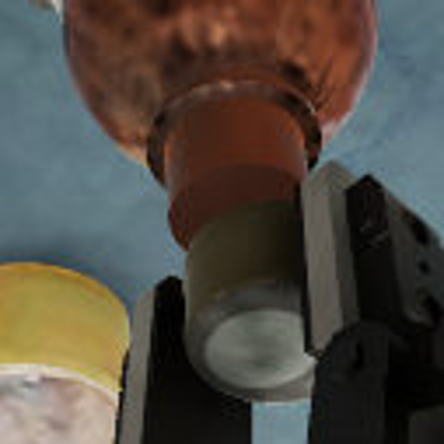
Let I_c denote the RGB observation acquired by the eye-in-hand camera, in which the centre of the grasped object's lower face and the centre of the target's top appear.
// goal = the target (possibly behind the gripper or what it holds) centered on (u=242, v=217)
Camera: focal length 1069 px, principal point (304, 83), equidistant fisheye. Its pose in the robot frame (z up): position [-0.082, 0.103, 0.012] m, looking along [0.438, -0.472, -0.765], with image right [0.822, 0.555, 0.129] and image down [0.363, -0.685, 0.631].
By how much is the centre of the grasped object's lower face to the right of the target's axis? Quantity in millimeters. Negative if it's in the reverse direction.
4.5

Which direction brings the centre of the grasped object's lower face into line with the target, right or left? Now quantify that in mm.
4.5 mm left

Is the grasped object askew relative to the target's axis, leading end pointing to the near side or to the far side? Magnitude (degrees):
6 deg to the far side
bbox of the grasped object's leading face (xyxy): [184, 199, 367, 331]
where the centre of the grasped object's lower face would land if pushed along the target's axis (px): (271, 233)
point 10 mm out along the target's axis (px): (247, 261)

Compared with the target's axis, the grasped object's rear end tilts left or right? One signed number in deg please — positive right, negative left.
-5
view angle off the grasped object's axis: 44 deg
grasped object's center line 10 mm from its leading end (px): (277, 312)
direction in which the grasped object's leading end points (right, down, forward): [-0.04, -0.56, 0.83]
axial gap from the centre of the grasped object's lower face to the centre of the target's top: 8.2 mm
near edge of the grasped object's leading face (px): (268, 199)

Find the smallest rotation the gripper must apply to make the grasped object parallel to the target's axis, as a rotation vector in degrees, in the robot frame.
[2, 7, 0]

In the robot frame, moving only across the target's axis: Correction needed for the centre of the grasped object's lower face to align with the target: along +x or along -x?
-x

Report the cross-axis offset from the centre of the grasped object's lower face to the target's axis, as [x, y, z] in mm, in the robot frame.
[-6.6, 1.2, 0.0]

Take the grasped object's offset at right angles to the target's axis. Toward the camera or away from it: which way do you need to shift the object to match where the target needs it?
Toward
